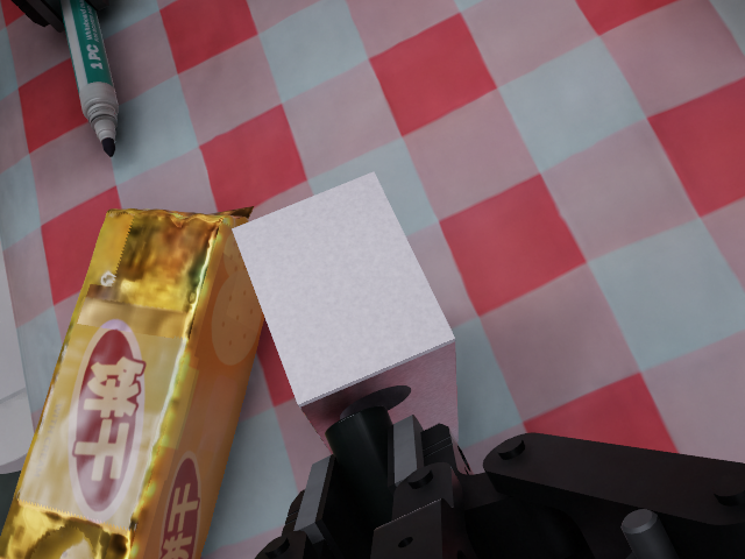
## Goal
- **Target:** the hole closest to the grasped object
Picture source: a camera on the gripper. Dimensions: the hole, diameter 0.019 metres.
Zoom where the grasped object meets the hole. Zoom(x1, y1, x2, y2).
zoom(280, 350, 470, 540)
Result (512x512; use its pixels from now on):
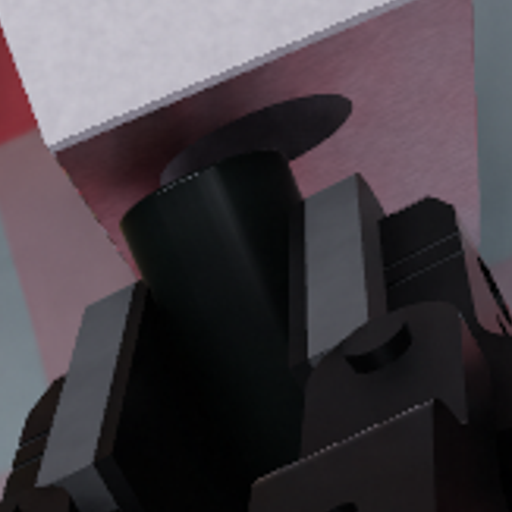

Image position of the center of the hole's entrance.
x=257, y=144

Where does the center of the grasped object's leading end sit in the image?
x=201, y=187

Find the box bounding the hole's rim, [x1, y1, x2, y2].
[160, 93, 352, 193]

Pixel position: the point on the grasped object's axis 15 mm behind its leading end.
x=268, y=343

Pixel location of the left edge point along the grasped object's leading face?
x=118, y=224

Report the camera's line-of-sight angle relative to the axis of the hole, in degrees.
73°

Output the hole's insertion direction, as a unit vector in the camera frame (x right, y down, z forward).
[-0.37, -0.82, 0.42]

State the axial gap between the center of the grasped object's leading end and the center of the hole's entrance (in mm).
2.6 mm

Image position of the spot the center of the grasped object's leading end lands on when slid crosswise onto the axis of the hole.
x=267, y=170

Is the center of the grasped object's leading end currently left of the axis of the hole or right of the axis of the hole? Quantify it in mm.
left, 6.1 mm

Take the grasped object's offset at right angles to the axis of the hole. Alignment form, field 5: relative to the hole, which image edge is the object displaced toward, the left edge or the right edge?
Left edge

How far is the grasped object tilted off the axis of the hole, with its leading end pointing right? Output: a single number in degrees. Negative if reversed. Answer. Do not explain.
-1

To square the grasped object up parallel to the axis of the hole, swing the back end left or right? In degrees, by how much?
left, 1°

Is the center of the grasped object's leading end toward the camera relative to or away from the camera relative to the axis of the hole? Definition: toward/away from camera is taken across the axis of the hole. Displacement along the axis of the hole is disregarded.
toward

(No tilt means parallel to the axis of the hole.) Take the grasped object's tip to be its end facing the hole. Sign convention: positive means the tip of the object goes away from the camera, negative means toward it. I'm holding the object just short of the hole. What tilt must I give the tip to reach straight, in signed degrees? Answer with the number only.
5
